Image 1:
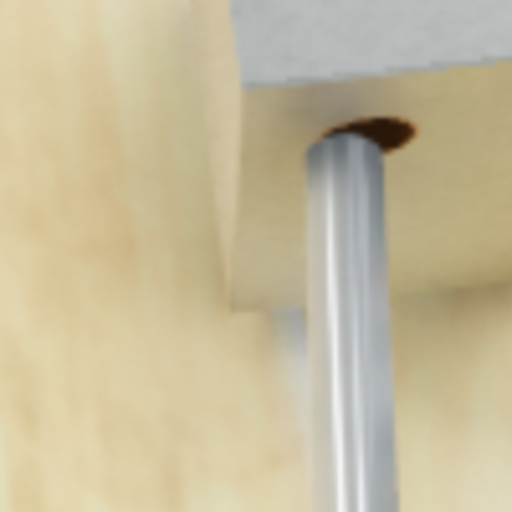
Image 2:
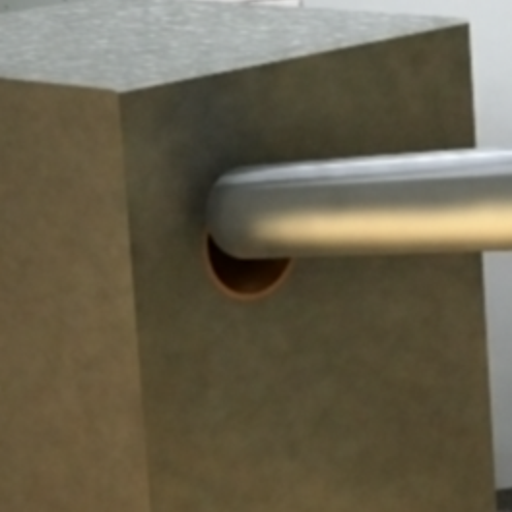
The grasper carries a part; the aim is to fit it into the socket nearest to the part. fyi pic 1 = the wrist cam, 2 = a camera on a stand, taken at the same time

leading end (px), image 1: (343, 152)
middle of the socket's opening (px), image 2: (253, 236)
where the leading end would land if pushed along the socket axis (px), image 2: (223, 209)
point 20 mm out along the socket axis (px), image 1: (397, 323)

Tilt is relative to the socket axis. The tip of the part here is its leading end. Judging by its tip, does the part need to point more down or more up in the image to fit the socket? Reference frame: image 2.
up

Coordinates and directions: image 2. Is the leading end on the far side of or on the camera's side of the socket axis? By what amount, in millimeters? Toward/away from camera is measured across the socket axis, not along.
camera's side, 3.8 mm
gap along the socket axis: 2.4 mm
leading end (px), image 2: (243, 212)
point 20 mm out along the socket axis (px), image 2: (417, 261)
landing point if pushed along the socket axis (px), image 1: (340, 129)
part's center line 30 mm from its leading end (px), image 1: (352, 428)
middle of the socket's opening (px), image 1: (366, 138)
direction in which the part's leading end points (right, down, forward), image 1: [-0.03, -0.84, 0.54]

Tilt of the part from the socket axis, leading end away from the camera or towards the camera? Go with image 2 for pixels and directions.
away

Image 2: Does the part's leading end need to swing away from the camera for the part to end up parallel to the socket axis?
no

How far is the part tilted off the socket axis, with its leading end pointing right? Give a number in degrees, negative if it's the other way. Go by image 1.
6

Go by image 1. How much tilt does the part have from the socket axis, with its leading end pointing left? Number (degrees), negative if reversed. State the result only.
-6
